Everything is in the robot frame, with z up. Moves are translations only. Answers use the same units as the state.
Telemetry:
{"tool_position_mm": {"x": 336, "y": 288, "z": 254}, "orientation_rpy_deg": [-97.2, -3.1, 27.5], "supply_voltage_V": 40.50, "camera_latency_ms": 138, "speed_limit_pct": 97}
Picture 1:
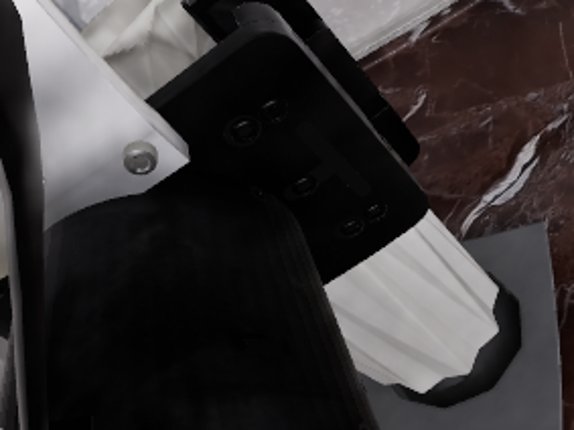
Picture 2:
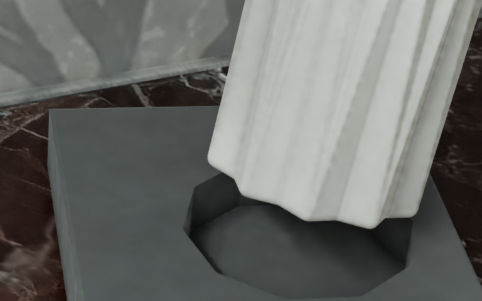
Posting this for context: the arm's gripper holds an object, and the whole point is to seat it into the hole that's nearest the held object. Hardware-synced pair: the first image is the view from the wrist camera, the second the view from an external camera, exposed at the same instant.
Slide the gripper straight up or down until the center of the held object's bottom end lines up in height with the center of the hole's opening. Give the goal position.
{"x": 336, "y": 288, "z": 236}

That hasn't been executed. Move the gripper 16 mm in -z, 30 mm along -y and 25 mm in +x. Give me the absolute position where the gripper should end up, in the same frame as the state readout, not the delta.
{"x": 361, "y": 258, "z": 238}
